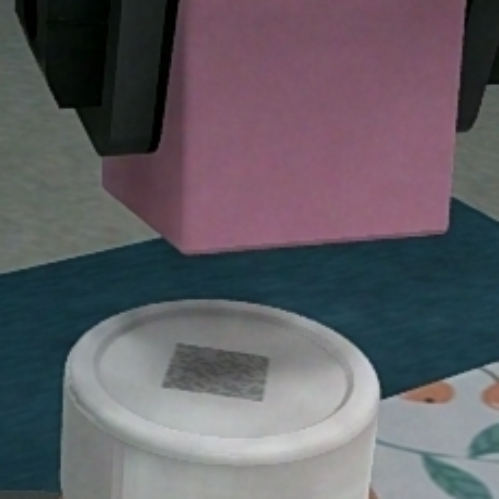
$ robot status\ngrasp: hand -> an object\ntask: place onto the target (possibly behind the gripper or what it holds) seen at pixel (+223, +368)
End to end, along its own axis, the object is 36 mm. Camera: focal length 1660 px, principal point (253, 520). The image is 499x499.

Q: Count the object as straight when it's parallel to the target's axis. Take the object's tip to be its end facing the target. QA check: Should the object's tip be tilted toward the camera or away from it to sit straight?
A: The tip should be tilted 9° away from the camera.
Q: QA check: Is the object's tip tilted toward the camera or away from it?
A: The tip is tilted 9° toward the camera.
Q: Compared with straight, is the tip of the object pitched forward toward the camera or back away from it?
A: The tip is pitched forward toward the camera.
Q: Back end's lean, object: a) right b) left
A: b
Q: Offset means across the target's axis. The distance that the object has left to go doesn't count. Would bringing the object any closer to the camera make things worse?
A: No
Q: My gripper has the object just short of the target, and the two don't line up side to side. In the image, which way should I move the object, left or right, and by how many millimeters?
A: Left, 4.3 mm
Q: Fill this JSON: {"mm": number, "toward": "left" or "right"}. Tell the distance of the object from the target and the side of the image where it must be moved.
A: {"mm": 4.3, "toward": "left"}
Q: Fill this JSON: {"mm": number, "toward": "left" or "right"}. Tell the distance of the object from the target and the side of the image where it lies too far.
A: {"mm": 4.3, "toward": "right"}
